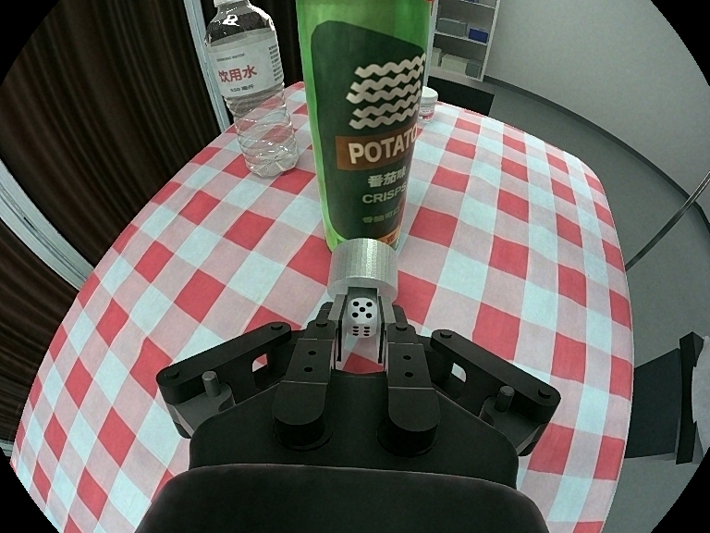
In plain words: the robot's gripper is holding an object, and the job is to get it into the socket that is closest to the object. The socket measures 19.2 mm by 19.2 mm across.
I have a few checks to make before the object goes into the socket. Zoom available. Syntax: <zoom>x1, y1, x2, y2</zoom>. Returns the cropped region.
<zoom>320, 250, 420, 350</zoom>
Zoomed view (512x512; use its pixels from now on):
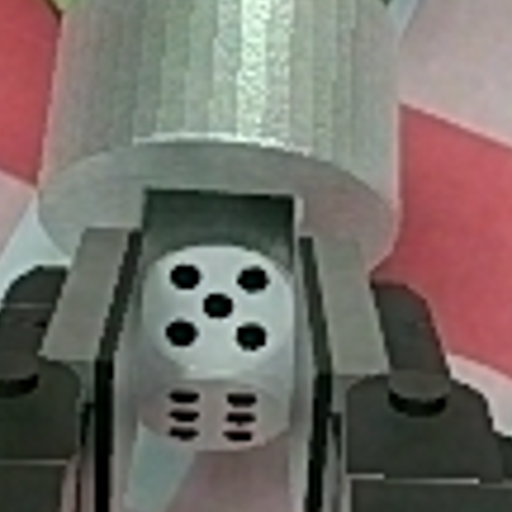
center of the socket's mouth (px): [216, 229]
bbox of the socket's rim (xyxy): [133, 185, 304, 269]
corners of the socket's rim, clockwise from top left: [133, 185], [304, 196], [292, 269], [137, 259]
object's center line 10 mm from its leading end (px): [215, 357]
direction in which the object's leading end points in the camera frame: [0.06, -0.74, 0.67]
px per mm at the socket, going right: 8.5
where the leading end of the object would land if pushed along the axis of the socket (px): [222, 236]
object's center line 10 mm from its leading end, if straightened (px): [213, 364]
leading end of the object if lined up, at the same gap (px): [213, 278]
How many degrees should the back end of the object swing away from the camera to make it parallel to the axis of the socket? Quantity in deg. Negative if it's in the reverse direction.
10
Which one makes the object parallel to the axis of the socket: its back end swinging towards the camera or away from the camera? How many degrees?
10° away
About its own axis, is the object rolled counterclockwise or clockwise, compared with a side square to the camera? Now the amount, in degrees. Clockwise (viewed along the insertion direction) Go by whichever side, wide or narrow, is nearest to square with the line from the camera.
0°
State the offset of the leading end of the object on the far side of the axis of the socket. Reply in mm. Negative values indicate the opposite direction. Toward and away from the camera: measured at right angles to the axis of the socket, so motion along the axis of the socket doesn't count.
1.7
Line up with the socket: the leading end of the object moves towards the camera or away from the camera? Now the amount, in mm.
1.7 mm towards
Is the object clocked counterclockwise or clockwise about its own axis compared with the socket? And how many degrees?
0°
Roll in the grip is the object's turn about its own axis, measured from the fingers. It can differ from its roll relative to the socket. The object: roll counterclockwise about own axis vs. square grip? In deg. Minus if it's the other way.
0
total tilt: 10°
